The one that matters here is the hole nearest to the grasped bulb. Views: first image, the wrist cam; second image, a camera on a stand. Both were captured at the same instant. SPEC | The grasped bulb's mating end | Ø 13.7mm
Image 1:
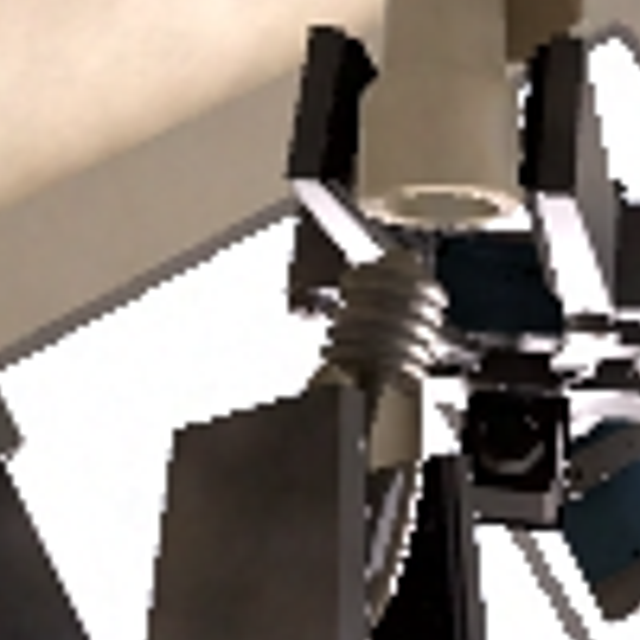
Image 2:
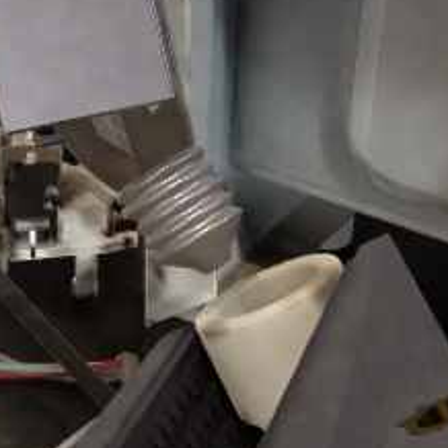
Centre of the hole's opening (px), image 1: x=439, y=209
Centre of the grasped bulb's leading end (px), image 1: x=404, y=250
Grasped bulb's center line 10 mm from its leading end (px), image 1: x=384, y=325
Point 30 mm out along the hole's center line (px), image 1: x=432, y=457
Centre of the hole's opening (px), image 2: x=265, y=289
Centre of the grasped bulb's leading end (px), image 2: x=219, y=268
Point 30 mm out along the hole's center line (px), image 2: x=170, y=87
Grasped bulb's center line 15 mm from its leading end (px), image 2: x=159, y=174
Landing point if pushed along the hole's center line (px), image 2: x=235, y=301
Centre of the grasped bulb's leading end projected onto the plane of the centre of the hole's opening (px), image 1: x=406, y=211
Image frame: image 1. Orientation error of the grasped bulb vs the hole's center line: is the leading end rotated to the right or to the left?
Right
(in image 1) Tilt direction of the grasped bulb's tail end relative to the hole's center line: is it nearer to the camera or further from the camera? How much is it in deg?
7.3 degrees nearer
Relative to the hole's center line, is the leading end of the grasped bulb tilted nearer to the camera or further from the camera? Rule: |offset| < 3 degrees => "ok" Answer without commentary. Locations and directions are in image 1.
Further
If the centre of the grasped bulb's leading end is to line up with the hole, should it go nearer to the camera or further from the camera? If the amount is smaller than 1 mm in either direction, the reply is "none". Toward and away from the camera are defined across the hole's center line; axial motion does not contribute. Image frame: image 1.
Nearer
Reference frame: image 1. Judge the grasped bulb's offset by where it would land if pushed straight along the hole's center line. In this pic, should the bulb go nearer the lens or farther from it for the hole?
Nearer
